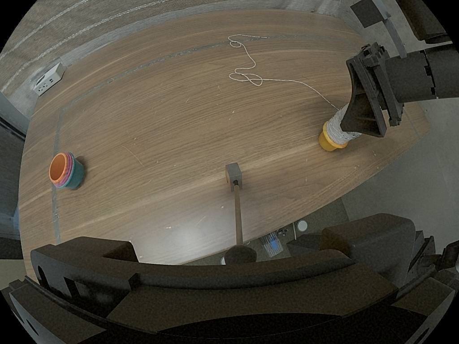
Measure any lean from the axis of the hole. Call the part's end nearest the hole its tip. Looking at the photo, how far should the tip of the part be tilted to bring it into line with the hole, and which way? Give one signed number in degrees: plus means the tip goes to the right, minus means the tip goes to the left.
-10°
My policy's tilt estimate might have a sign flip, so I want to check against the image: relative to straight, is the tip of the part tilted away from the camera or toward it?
The tip is tilted away from the camera.
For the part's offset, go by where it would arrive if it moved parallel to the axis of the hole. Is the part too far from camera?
No
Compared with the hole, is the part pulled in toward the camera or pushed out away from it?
Pulled in
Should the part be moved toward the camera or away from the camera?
away from the camera
